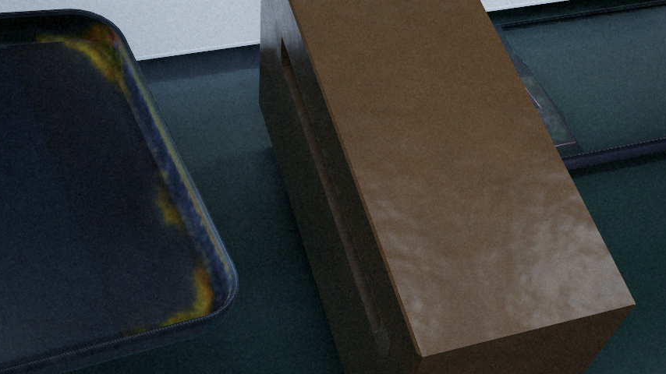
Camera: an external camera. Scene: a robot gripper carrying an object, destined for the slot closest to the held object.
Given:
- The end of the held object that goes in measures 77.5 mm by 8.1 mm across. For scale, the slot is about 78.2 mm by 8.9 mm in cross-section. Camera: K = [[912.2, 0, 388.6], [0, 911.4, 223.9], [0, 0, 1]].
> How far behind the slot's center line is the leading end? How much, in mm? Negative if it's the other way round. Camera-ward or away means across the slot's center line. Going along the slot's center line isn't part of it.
-15.1
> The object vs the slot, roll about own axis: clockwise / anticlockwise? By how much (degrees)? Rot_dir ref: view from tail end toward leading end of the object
0°
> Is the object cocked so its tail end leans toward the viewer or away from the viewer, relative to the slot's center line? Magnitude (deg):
toward, 17°
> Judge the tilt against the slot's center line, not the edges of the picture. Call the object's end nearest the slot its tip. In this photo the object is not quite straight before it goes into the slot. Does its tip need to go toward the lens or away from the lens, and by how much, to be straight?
Toward the lens, 17°
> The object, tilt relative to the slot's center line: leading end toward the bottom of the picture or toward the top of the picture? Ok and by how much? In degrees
0°
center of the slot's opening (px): [325, 176]
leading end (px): [173, 154]
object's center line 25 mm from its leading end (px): [43, 174]
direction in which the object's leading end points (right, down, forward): [0.82, -0.19, 0.54]
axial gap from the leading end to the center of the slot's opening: 32.4 mm
